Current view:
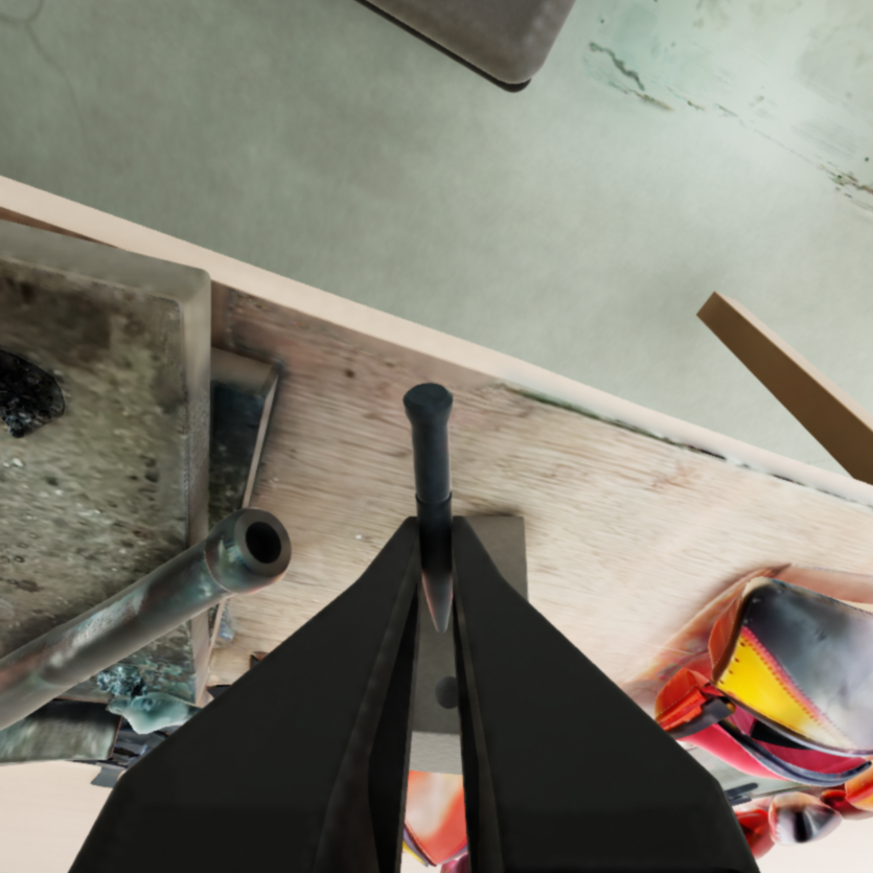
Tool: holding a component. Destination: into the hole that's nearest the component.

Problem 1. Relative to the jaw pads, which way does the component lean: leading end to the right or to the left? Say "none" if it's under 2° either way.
none
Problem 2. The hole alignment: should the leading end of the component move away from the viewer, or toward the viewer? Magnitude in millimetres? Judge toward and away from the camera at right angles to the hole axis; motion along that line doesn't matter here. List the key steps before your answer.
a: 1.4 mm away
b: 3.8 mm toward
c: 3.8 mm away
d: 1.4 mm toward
Leading end at [441, 627], hole at [449, 692]
Gap along the axis ≈ 29.4 mm
Pushed straight in, it lands at [450, 678]
Its miss has a component of 13.3 px away from the viewer
Scale that way ≈ 3.49 px/mm
Offset = 13.3 / 3.49 = 3.8 mm
=> b
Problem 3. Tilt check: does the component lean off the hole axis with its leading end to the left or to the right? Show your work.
Leading end at [441, 627]
50 mm back along its center line: [434, 501]
If it were straight, that would be at [418, 503]
The difference has a component of 15.7 px to the right
At about 4.69 px/mm, that's 15.7 / 4.69 = 3.3 mm
Its back end leans asin(3.3 / 50) = 4° that way, so its leading end points to the left
=> Left
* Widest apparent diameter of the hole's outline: 32 px
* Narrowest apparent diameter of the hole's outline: 30 px
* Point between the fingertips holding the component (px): [436, 537]
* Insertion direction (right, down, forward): [0.10, 0.81, 0.58]
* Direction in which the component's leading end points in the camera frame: [0.03, 0.82, 0.58]
